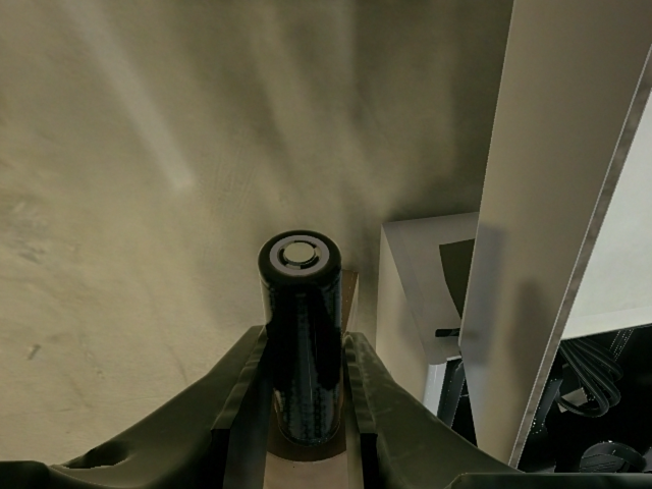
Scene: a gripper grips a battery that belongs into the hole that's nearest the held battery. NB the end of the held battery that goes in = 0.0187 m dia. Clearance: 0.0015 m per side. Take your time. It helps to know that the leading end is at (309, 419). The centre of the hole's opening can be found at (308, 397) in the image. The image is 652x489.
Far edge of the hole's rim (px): (305, 367)
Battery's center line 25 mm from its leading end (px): (306, 367)
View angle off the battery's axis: 32°
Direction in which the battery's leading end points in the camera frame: [0.01, 0.76, 0.65]
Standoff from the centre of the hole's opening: 2.1 mm
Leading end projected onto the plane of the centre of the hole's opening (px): (309, 423)
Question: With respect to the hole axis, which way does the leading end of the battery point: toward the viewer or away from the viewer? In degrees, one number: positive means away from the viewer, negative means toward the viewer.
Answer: -1
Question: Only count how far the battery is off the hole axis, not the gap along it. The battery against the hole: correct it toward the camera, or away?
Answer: away
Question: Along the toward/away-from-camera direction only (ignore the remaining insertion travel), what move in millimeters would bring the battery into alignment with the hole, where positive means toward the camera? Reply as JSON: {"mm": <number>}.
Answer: {"mm": -9.0}
